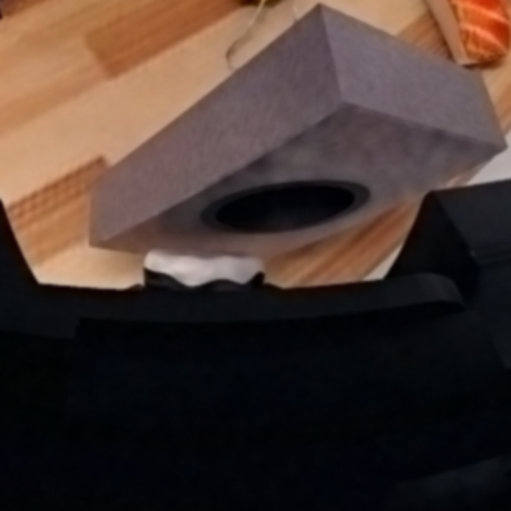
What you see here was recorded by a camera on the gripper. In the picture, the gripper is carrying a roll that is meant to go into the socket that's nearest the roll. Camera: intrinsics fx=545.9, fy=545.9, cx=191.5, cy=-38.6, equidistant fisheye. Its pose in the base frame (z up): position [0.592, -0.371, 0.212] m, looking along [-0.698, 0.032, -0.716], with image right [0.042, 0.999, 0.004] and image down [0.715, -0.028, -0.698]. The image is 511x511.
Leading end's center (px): (204, 251)
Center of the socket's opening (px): (285, 210)
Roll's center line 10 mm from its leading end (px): (202, 285)
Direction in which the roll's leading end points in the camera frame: [0.04, -0.88, 0.47]
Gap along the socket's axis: 7 mm
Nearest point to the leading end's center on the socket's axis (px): (288, 233)
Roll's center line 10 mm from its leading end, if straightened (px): (205, 284)
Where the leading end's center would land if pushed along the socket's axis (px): (202, 229)

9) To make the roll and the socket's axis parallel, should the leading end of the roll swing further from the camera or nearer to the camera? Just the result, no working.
Further

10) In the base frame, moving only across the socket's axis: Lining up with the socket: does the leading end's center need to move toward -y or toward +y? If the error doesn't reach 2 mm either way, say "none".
+y

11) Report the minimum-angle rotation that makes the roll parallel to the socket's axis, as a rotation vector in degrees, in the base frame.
[0, -16, 5]

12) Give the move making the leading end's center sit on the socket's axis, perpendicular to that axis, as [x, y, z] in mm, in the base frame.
[0.0, 22.0, 13.6]

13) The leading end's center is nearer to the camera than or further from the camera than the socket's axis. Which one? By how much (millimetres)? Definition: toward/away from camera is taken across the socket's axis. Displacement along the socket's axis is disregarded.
Further, 11 mm

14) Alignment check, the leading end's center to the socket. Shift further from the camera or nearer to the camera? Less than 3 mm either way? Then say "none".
Nearer
